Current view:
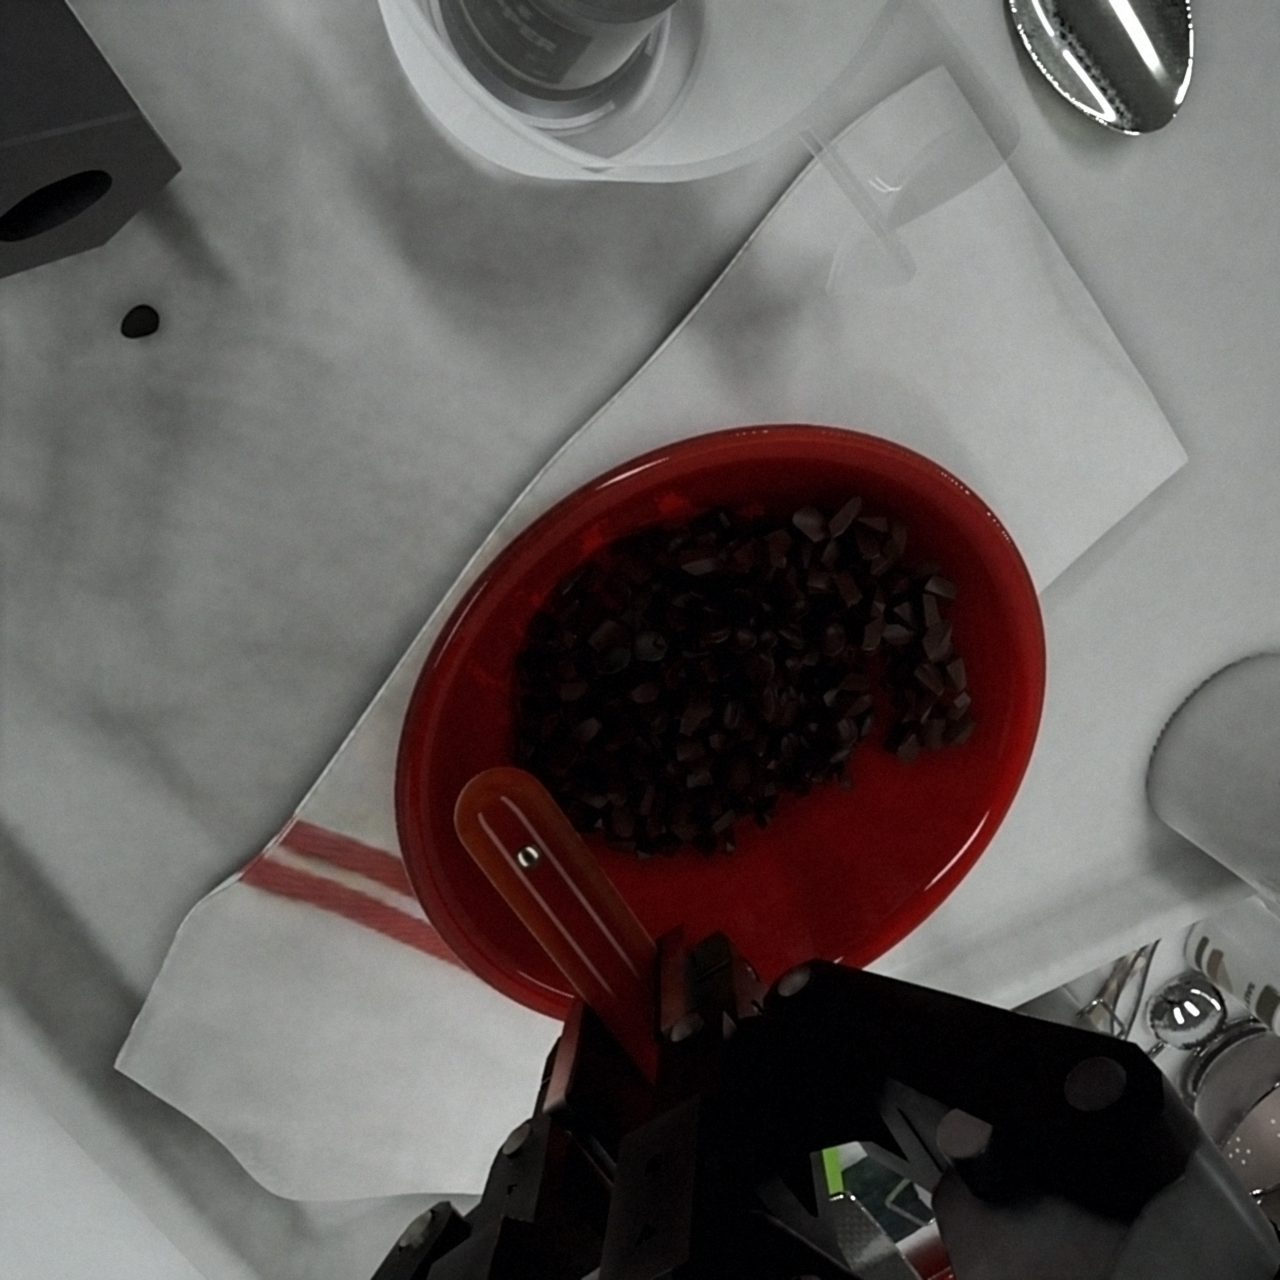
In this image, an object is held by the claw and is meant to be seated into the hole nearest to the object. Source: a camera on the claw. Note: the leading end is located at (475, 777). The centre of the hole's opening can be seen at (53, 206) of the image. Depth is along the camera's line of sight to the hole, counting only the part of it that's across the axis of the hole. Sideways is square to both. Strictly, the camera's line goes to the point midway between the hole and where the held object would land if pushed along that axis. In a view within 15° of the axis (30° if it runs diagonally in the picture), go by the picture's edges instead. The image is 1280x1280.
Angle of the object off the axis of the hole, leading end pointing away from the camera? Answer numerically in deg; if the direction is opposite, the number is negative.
+11

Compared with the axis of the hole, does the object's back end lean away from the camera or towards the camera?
towards

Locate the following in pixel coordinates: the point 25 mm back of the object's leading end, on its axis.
(555, 884)

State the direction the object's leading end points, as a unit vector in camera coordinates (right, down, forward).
[-0.58, -0.81, -0.09]

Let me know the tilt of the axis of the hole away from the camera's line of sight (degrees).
68

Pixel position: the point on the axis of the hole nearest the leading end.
(477, 775)

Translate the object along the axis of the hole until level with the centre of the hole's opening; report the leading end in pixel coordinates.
(50, 207)
